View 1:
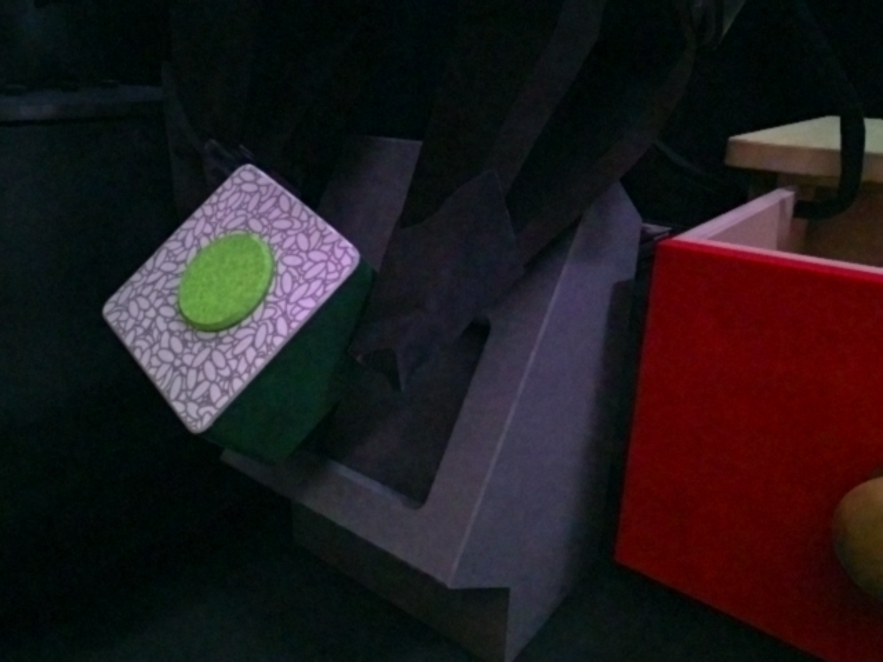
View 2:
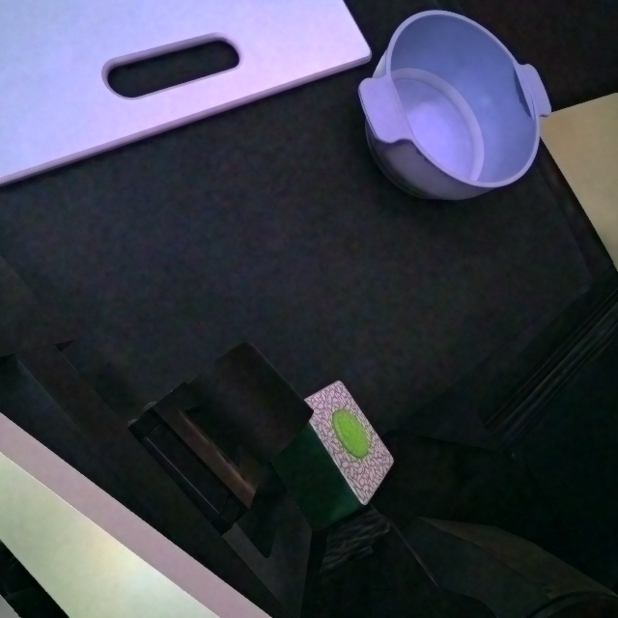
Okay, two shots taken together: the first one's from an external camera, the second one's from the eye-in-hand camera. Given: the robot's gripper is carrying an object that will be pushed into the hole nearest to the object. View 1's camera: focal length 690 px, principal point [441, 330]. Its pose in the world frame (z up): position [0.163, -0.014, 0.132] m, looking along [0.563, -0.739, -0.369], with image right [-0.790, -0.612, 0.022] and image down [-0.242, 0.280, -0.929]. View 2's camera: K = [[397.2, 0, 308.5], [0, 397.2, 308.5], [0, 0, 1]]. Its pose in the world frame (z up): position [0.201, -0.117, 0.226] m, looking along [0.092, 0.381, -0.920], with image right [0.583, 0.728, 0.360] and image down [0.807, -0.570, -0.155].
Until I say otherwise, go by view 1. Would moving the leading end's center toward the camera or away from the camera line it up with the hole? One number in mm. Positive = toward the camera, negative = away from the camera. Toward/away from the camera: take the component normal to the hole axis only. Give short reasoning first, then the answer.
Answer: View 1: leading end at [290, 336], hole at [382, 384]
View 2: leading end at [307, 461], hole at [248, 479]
Let g be the gap along the axis, d the offset away from view 1's camera, and s the offset downward in view 1
s ≈ -1.7 mm
In view 1 it looks 19.5 mm out along the axis: 0.61 g + 0.79 d + 0.01 s = 19.5
In view 2 it looks 5.6 mm across the axis (down is positive): 0.94 d - 0.35 s = 5.6
Solving: g = 25.1 mm, d = 5.3 mm
So: 5.3

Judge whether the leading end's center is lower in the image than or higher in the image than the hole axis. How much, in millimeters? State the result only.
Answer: Higher, 1.7 mm

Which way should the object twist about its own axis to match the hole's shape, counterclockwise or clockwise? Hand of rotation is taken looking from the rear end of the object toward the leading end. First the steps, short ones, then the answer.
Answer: Across its leading end, its midline runs from [221, 411] to [358, 264]
Matched to the hole, that would run from [241, 426] to [337, 253]
So it's rolled about 18° clockwise
So: Counterclockwise

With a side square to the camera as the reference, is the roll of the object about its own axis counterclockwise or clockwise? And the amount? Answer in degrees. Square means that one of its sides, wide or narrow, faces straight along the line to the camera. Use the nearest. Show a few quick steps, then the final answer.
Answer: Across its leading end, its midline runs from [221, 411] to [358, 264]
Square to the camera, that would run from [226, 416] to [353, 260]
So it's rolled about 5° clockwise
So: Clockwise, 5 degrees

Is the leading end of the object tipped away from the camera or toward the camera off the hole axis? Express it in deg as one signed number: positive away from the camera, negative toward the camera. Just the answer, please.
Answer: 6

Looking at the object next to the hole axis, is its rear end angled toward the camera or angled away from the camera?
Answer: Toward

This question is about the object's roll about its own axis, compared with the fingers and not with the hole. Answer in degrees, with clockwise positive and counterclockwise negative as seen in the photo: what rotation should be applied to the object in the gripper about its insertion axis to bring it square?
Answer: -16°

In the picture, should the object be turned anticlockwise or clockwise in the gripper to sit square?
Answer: anticlockwise
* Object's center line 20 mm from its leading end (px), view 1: [227, 287]
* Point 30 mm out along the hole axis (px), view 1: [288, 345]
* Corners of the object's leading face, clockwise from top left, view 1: [305, 221], [420, 314], [273, 474], [176, 356]
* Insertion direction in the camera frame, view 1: [0.49, 0.29, 0.82]
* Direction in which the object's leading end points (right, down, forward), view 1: [0.35, 0.42, 0.84]
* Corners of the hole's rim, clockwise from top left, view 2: [232, 412], [288, 485], [268, 563], [194, 470]
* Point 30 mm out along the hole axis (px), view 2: [310, 441]
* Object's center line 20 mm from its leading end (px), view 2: [348, 435]
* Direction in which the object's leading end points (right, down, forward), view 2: [-0.71, 0.60, 0.37]
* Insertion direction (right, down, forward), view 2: [-0.80, 0.56, 0.21]
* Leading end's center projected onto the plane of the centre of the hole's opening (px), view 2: [255, 492]
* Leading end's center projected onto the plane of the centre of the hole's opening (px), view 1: [367, 369]

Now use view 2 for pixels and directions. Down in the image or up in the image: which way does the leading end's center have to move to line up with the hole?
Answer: Up

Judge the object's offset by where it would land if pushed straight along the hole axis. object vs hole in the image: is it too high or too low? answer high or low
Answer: low
